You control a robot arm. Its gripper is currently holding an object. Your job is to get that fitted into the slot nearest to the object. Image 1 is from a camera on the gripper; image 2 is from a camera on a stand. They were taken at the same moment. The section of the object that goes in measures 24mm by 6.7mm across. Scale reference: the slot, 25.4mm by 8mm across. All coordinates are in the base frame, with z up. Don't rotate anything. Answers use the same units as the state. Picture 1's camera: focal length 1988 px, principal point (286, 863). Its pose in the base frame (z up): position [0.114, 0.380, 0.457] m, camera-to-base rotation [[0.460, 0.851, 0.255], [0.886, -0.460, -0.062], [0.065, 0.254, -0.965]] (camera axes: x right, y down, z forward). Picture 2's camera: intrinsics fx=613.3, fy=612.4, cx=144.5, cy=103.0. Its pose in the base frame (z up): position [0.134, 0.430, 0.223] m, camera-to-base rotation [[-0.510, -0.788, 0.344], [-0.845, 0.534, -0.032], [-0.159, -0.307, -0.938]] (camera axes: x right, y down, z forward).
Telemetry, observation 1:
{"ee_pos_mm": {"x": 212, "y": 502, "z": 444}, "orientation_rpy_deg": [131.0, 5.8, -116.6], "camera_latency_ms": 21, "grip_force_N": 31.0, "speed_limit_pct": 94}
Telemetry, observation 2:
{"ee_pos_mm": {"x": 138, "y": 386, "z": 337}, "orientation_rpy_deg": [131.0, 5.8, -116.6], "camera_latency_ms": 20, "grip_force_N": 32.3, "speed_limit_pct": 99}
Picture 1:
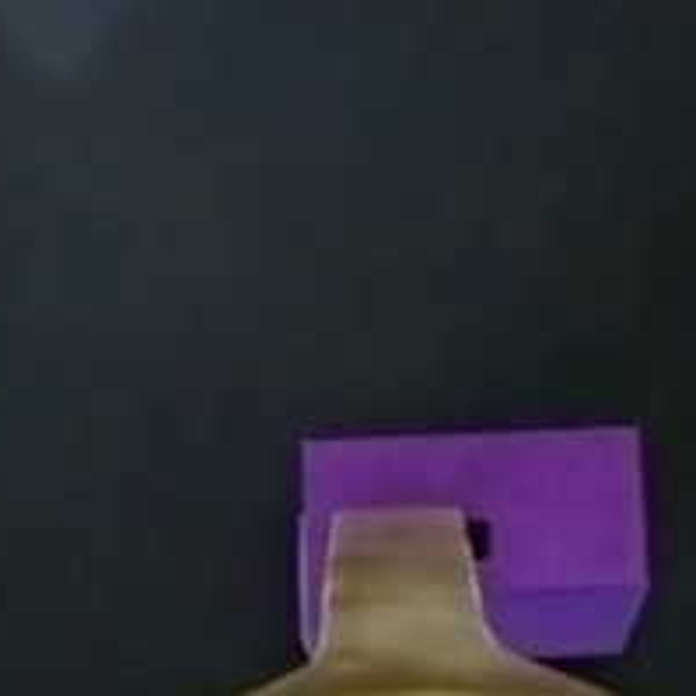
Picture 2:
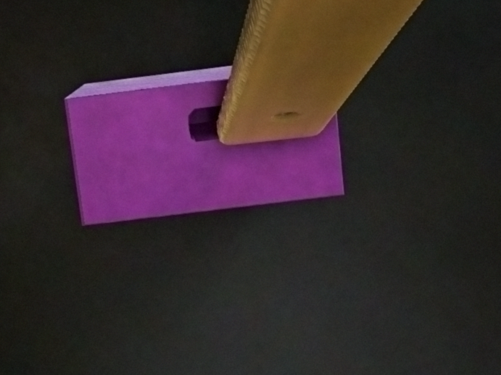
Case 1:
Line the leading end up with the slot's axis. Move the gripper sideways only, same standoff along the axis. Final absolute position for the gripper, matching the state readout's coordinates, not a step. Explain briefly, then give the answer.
Now at {"x": 138, "y": 386, "z": 337}
Move by {"x": 4, "y": 4, "z": 2}
x: 138 + 4 = 142
y: 386 + 4 = 390
z: 337 + 2 = 339
So: {"x": 142, "y": 390, "z": 339}
